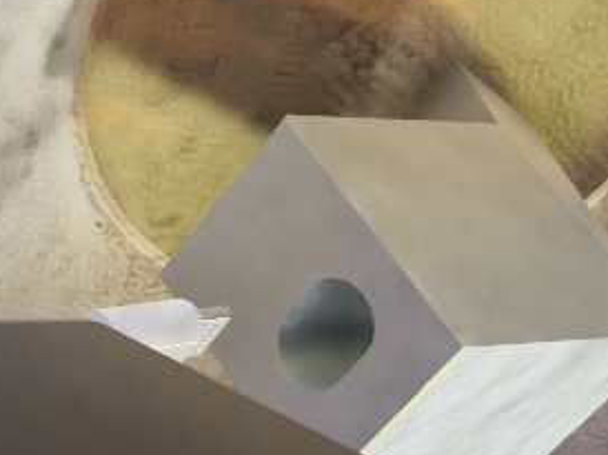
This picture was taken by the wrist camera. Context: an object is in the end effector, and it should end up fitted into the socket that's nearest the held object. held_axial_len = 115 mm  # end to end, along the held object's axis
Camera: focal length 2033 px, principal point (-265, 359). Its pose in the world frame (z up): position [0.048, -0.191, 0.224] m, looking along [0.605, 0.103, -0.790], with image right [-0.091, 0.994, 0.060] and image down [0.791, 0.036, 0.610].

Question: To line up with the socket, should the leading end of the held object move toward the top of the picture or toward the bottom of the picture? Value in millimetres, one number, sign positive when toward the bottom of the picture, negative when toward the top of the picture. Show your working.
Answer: Leading end at (215, 330), socket at (325, 334)
Gap along the axis ≈ 21.6 mm
Pushed straight in, it lands at (351, 323)
Its miss has a component of 9.5 px toward the top of the picture
Scale that way ≈ 9.3 px/mm
Offset = 9.5 / 9.3 = 1.0 mm
Answer: 1.0
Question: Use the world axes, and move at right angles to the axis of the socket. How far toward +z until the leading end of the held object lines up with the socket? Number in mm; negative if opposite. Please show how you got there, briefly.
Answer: Move toward the bottom of the picture ≈ 1.0 mm, along [0.78, 0.09, 0.61]
Move away from the viewer ≈ 3.4 mm, along [0.57, -0.50, -0.66]
z: 1.0 × 0.61 + 3.4 × -0.66 = -1.6 mm
Answer: -1.6
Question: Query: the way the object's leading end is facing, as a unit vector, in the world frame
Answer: [0.23, 0.83, -0.51]
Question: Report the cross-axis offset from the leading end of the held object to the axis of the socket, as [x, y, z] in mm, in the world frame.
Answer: [2.8, -1.6, -1.6]
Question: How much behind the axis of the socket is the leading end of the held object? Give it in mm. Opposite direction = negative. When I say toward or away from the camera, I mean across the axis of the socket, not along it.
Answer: -3.4
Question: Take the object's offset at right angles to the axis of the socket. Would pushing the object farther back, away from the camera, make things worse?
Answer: No
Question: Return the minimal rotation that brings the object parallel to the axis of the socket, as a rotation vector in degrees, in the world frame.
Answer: [5, -1, 0]
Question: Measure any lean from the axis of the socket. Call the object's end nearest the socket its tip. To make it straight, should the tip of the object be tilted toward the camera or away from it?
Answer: The tip should be tilted 3° toward the camera.
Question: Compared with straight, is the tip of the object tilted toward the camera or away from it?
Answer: The tip is tilted 3° away from the camera.
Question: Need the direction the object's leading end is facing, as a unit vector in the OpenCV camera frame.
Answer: [0.77, -0.10, 0.63]
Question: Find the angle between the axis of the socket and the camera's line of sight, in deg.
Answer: 38 degrees
